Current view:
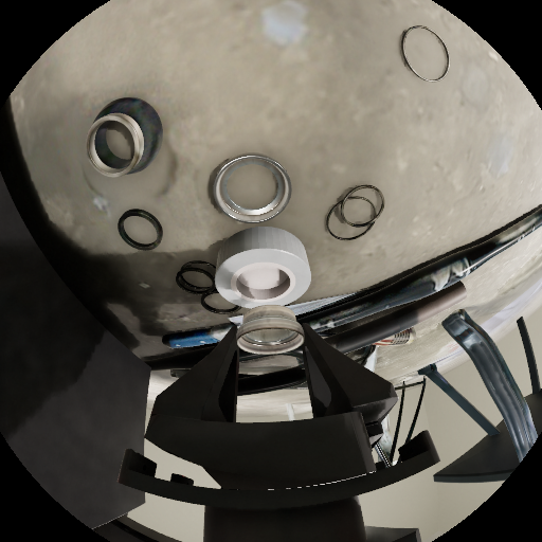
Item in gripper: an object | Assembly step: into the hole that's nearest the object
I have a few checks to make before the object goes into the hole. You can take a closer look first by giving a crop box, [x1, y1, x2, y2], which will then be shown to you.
[180, 230, 340, 390]
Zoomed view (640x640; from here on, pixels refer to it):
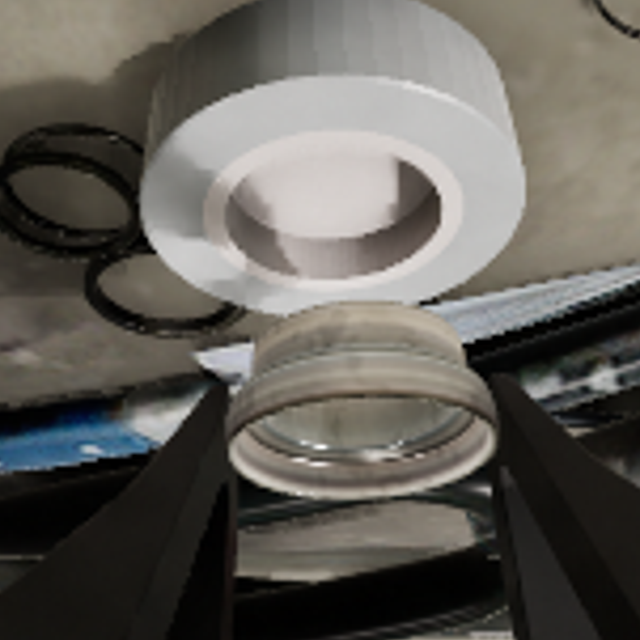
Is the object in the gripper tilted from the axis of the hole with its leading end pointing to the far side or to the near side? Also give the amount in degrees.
Far side, 1 degree
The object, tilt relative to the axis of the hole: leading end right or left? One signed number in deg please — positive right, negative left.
1
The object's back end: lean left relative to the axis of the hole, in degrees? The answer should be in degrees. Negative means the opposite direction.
1
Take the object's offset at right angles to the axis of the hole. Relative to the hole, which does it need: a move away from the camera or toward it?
away
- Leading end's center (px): (357, 354)
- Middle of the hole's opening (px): (333, 219)
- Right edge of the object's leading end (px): (461, 348)
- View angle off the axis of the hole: 53 degrees
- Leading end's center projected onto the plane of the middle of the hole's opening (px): (346, 202)
